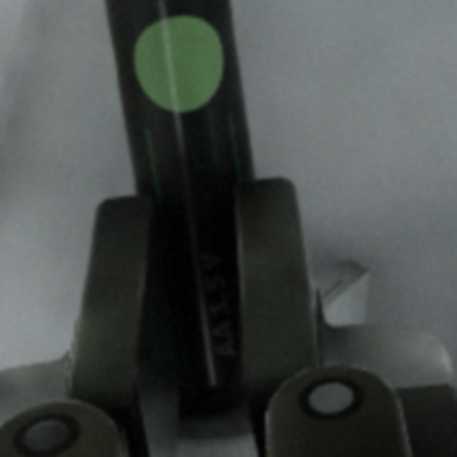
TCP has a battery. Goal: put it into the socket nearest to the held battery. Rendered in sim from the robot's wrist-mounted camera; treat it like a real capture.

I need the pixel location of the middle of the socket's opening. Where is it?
[191, 384]

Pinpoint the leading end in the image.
[223, 360]

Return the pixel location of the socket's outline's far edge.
[194, 355]

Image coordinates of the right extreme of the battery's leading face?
[281, 355]

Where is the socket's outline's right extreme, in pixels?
[253, 390]

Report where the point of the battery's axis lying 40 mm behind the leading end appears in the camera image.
[175, 52]

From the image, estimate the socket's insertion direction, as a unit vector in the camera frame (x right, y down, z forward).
[-0.08, 0.97, 0.22]

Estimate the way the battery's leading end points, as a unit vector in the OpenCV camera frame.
[0.14, 0.95, 0.27]

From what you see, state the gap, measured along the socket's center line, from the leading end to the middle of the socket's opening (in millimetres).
3.3 mm

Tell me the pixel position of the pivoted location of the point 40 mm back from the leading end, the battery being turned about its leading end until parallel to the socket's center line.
[252, 44]

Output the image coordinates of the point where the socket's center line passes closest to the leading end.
[193, 359]

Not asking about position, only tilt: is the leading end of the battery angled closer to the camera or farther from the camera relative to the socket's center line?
farther

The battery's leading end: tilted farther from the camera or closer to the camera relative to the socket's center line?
farther

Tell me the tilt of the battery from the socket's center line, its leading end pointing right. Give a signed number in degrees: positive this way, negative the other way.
13

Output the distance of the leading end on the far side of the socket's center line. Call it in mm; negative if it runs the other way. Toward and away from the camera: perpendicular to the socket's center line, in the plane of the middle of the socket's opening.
0.4

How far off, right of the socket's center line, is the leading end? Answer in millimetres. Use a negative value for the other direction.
3.6
